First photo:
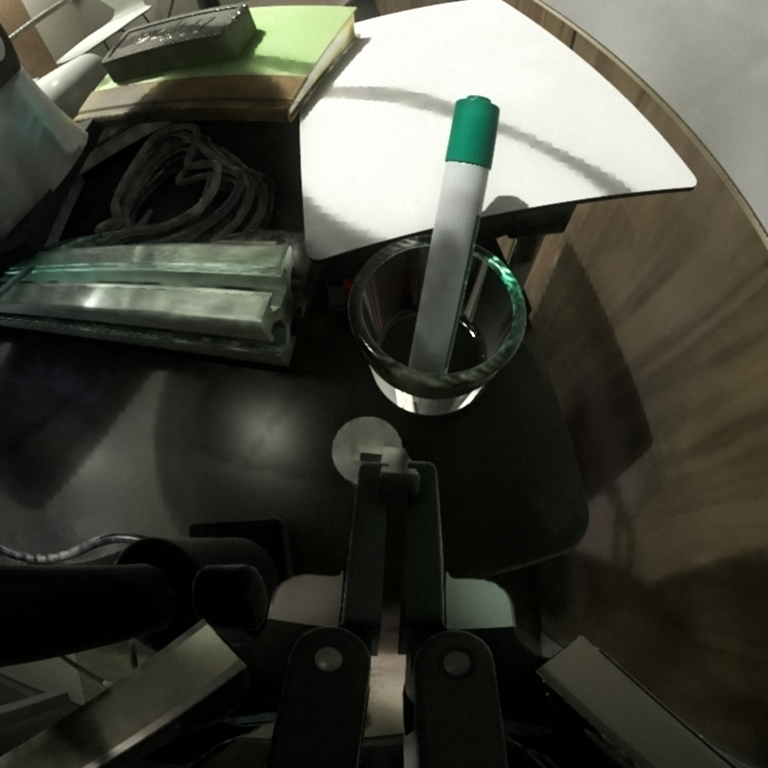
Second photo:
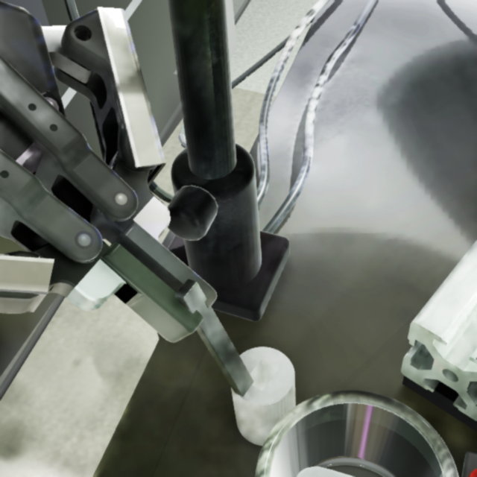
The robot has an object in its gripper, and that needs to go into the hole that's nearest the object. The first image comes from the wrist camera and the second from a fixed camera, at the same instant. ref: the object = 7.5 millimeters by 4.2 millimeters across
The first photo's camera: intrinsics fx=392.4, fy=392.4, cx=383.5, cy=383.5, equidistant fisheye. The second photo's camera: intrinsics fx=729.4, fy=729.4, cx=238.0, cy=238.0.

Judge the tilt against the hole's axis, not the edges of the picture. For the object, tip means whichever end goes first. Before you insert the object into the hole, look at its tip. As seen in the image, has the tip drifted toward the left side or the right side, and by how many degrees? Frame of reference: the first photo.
The left side, 2 degrees

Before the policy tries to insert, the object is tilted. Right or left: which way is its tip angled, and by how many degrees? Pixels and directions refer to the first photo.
Left, 2 degrees

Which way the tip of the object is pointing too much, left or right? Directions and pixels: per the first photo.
It points too much to the left.

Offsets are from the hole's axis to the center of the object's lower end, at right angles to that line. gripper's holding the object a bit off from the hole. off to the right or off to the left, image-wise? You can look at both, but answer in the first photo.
to the right

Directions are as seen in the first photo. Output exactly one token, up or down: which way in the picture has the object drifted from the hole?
down

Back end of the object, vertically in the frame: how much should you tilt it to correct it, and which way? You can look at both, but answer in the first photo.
16°, up
